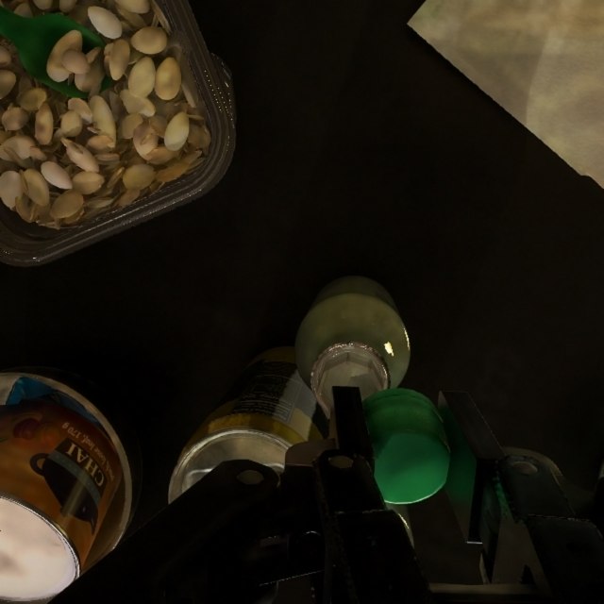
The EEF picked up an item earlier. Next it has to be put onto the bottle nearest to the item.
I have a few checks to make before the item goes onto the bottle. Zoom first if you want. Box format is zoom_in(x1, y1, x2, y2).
zoom_in(230, 260, 520, 550)
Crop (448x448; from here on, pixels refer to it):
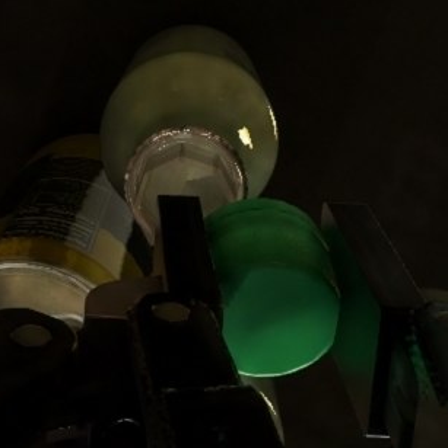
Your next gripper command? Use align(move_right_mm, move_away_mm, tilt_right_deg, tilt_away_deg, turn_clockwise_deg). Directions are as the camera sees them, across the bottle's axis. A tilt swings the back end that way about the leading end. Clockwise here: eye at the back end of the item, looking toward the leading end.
align(-12.7, -4.2, -3, -19, 0)
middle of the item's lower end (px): (254, 255)
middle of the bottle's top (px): (184, 207)
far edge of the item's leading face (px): (255, 309)
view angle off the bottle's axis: 16°
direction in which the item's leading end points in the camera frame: [0.01, -0.44, 0.90]
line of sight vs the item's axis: 38°
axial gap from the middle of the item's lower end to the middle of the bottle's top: 19.0 mm
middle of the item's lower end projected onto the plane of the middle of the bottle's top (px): (249, 224)
